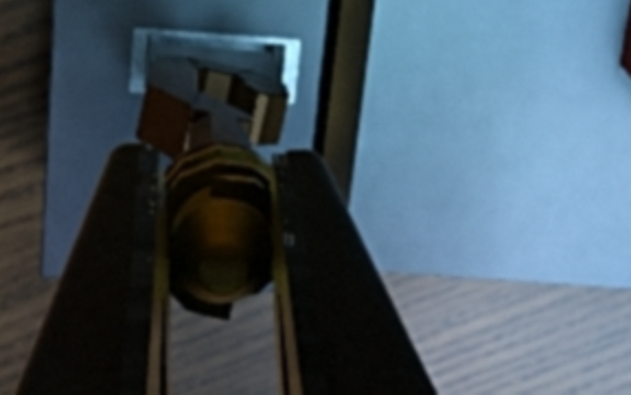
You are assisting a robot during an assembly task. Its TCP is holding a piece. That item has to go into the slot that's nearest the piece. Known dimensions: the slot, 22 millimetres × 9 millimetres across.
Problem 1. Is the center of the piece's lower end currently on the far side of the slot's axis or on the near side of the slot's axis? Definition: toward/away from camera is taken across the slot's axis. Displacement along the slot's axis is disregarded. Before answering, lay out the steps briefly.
Leading end at (214, 87), slot at (214, 66)
Gap along the axis ≈ 1.4 mm
Pushed straight in, it lands at (214, 84)
Its miss has a component of 17.7 px to the far side
Scale that way ≈ 5.95 px/mm
Offset = 17.7 / 5.95 = 3.0 mm
Answer: far side

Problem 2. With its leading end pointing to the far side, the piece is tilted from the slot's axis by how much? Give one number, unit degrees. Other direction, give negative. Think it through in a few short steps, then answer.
Leading end at (214, 87)
50 mm back along its center line: (218, 185)
If it were straight, that would be at (217, 243)
The difference has a component of 55.8 px to the near side
At about 7.97 px/mm, that's 55.8 / 7.97 = 7.0 mm
Its back end leans asin(7.0 / 50) = 8° that way, so its leading end points to the far side
Answer: 8

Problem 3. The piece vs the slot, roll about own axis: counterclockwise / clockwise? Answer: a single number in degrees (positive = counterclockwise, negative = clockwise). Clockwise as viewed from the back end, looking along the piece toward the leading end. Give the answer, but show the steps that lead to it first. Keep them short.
Across its leading end, its midline runs from (170, 77) to (257, 96)
Matched to the slot, that would run from (170, 83) to (258, 90)
So it's rolled about 8° clockwise
Answer: -8

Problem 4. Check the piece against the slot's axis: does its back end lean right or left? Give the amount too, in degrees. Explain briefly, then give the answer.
Leading end at (214, 87)
50 mm back along its center line: (218, 185)
If it were straight, that would be at (217, 243)
The difference has a component of 2.8 px right
At about 8.73 px/mm, that's 2.8 / 8.73 = 0.3 mm
Its back end leans asin(0.3 / 50) = 0° that way
Answer: 0°

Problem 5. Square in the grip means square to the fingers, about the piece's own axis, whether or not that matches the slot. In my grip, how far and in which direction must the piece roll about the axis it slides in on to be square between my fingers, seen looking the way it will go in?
15° counterclockwise

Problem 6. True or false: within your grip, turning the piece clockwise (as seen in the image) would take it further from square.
True

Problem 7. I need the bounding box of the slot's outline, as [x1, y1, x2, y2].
[143, 34, 286, 97]

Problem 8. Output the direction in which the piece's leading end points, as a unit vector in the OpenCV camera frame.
[-0.04, -0.11, 0.99]

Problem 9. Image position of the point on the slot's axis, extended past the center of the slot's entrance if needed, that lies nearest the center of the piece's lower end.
(214, 69)
